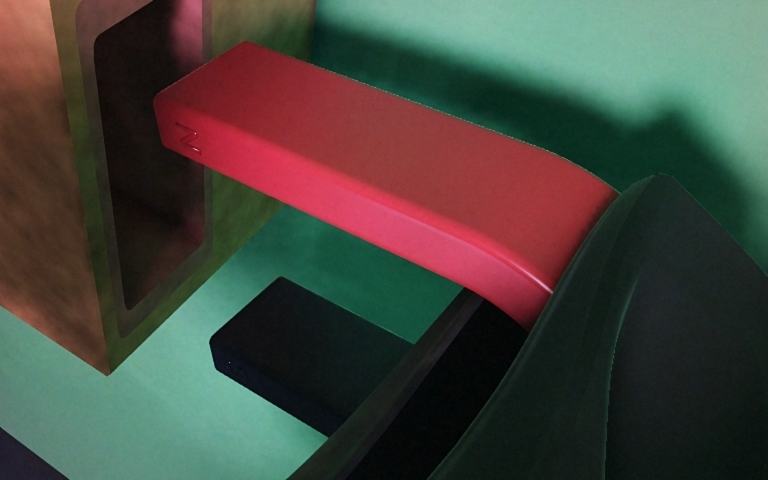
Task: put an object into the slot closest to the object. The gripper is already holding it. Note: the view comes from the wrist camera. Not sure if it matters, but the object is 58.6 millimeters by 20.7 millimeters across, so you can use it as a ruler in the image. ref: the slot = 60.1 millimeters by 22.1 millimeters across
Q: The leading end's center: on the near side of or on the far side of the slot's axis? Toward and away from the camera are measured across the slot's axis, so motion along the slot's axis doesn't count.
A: far side
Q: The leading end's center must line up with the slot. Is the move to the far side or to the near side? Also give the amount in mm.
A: 9.0 mm to the near side
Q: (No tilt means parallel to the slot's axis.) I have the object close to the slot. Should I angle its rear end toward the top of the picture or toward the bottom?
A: Bottom
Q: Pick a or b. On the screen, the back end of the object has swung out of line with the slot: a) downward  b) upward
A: b
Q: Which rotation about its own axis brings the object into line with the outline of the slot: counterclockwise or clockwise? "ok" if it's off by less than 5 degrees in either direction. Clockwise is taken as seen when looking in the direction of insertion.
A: ok
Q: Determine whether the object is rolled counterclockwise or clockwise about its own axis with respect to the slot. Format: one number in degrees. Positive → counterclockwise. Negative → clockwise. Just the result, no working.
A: -1
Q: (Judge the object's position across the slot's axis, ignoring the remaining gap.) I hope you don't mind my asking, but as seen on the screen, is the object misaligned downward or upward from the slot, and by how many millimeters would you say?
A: Downward, 2.6 mm
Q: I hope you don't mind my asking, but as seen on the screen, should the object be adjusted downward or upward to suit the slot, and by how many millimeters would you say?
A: Upward, 2.6 mm
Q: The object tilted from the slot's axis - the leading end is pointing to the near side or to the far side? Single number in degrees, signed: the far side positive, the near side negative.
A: 12
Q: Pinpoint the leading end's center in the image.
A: (227, 218)
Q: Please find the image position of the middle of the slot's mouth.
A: (159, 160)
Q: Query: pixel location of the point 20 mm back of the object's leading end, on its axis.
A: (320, 264)
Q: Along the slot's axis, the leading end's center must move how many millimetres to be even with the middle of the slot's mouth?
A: 11.4 mm
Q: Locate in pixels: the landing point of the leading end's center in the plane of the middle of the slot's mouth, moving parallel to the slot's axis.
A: (174, 187)
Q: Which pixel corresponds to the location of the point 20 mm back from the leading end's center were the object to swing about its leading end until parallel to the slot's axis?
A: (326, 275)
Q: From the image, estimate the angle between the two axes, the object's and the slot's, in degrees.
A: 13
